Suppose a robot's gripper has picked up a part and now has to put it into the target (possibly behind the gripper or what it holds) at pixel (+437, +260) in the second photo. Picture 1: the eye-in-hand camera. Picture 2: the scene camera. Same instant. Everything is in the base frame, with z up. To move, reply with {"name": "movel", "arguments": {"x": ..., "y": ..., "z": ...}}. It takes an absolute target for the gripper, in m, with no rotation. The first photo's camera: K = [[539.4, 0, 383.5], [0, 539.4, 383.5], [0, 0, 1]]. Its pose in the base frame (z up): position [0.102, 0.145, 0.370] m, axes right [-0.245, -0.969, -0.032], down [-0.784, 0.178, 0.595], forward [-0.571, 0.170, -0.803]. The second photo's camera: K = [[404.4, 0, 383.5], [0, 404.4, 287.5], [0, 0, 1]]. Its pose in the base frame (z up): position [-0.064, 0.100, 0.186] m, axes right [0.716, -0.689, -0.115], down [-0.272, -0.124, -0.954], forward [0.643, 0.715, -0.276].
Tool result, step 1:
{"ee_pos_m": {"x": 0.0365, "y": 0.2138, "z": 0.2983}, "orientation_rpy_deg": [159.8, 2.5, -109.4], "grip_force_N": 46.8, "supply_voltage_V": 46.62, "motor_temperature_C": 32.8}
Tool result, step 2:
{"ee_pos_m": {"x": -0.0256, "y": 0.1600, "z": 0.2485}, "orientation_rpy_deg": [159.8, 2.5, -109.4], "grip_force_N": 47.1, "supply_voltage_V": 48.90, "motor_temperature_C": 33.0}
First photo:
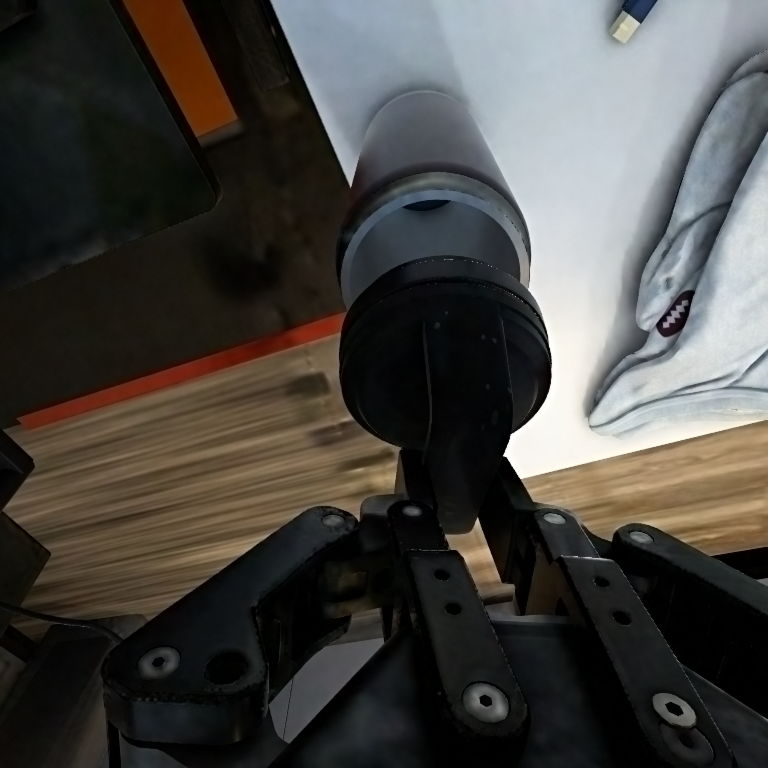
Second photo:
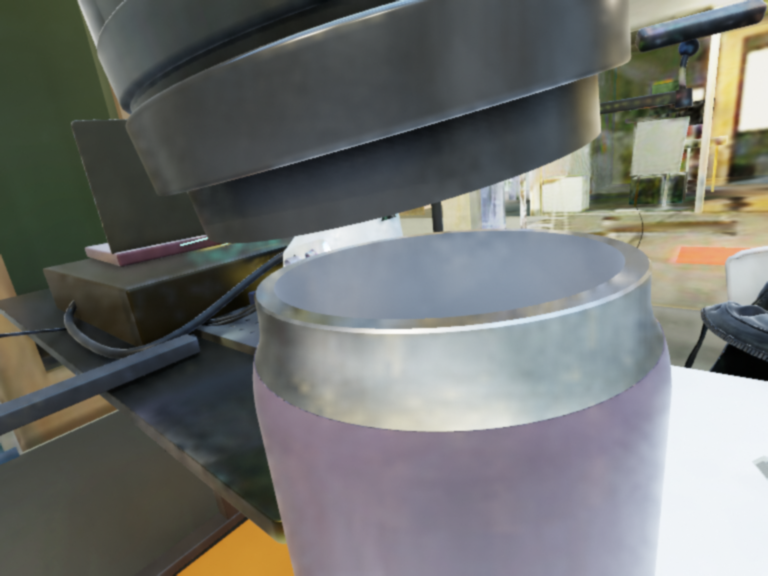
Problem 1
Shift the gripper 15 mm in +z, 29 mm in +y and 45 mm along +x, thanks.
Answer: {"name": "movel", "arguments": {"x": 0.0194, "y": 0.1890, "z": 0.2635}}
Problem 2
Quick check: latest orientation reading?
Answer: [159.8, 2.5, -109.4]
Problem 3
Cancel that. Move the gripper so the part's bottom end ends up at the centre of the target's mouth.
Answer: {"name": "movel", "arguments": {"x": -0.0151, "y": 0.1594, "z": 0.2295}}
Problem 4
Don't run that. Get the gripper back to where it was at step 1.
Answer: {"name": "movel", "arguments": {"x": 0.0365, "y": 0.2138, "z": 0.2983}}
